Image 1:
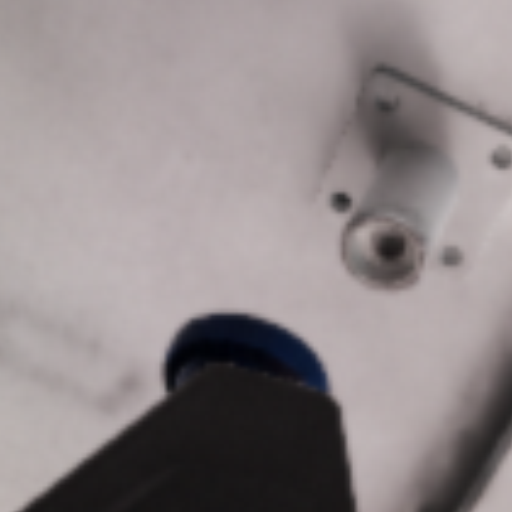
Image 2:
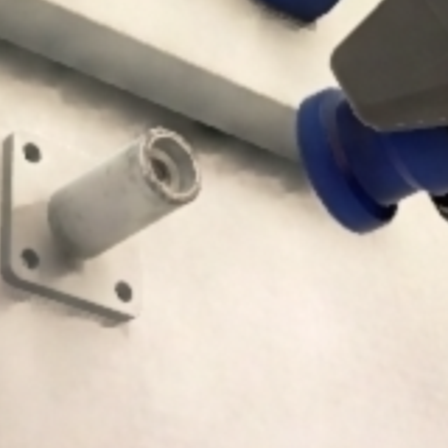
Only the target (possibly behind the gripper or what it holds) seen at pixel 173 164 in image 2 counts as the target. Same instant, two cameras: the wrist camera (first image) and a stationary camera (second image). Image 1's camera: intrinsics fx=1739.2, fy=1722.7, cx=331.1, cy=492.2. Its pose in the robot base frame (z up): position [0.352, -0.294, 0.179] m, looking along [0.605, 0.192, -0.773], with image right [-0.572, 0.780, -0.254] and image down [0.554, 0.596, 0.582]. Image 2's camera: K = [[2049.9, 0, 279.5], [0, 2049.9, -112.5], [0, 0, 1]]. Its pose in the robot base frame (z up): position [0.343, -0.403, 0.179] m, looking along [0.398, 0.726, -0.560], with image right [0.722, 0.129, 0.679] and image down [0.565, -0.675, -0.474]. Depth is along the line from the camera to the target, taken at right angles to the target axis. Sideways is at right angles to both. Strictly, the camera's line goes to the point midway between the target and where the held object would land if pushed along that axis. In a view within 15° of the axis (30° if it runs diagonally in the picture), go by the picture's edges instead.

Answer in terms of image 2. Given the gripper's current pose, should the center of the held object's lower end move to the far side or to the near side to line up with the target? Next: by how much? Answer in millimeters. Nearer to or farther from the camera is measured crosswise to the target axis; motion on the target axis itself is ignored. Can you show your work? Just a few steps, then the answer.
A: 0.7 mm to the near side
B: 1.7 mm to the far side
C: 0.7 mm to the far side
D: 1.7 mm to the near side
Image 2: leading end at x=332, y=166, target at x=173, y=164
Image 1: leading end at x=251, y=367, target at x=382, y=254
Let g be the gap along the axis, d the offset away from image 2's camera, and s the offset downward in image 2
s ≈ 8.1 mm
In image 2 it looks 13.0 mm out along the axis: 0.76 g + 0.65 d - 0.02 s = 13.0
In image 1 it looks -5.8 mm across the axis (right is positive): 0.63 d - 0.77 s = -5.8
Solving: g = 16.7 mm, d = 0.7 mm
Final answer: A

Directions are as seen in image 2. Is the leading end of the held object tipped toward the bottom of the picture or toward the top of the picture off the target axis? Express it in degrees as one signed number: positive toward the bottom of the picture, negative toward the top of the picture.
-5

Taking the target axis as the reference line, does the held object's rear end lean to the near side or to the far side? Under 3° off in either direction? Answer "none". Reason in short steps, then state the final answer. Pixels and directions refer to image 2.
Leading end at x=332, y=166
10 mm back along its center line: x=422, y=126
If it were straight, that would be at x=407, y=124
The difference has a component of 15.1 px to the far side
At about 6.02 px/mm, that's 15.1 / 6.02 = 2.5 mm
Its rear end leans asin(2.5 / 10) = 14° that way, so its leading end points to the near side
Final answer: far side
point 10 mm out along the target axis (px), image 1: x=356, y=308
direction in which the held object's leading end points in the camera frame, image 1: [0.26, -0.77, 0.58]
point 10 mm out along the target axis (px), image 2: x=239, y=124
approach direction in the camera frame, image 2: [-0.68, 0.47, 0.56]
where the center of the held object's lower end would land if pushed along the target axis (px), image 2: x=217, y=232
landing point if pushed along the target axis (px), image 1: x=303, y=273

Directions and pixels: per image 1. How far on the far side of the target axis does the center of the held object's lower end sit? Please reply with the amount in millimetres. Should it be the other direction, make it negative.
5.9

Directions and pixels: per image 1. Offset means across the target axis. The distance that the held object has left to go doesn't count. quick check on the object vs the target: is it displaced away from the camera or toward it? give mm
away from the camera, 5.9 mm
